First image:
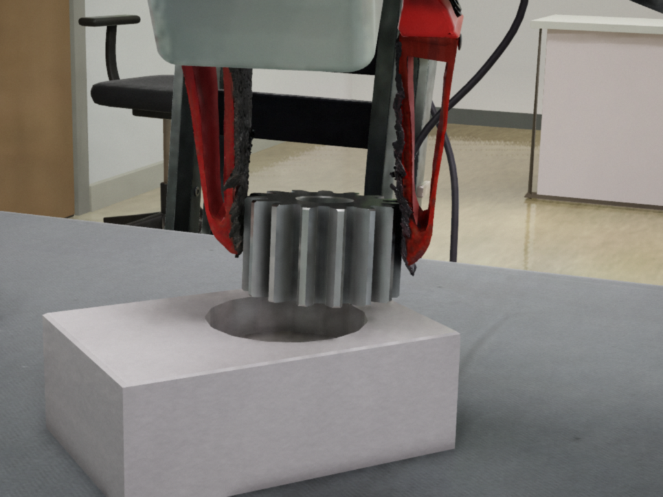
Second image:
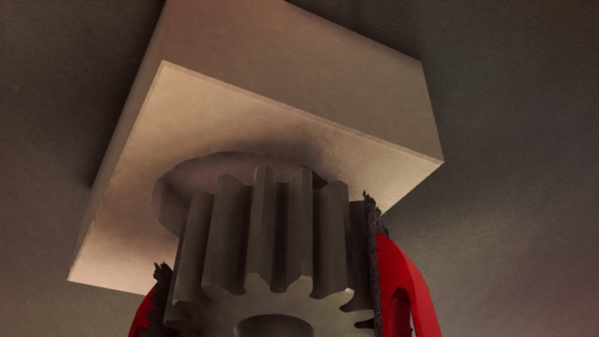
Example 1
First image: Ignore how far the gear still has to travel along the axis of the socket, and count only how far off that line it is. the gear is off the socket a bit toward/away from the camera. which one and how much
toward, 1.4 mm
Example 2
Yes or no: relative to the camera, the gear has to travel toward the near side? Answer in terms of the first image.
No
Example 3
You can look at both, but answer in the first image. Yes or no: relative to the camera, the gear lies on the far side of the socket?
No
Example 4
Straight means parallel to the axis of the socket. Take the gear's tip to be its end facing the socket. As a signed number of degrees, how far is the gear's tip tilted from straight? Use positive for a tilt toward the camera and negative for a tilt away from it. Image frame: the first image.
+5°
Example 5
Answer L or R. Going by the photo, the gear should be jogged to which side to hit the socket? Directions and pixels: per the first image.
L
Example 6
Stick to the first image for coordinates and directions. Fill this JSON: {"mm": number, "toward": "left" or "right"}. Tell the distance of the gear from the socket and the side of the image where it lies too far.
{"mm": 9.1, "toward": "right"}
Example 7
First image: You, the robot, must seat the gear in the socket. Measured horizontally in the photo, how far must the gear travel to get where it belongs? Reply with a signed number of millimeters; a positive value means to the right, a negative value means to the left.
-9.1 mm
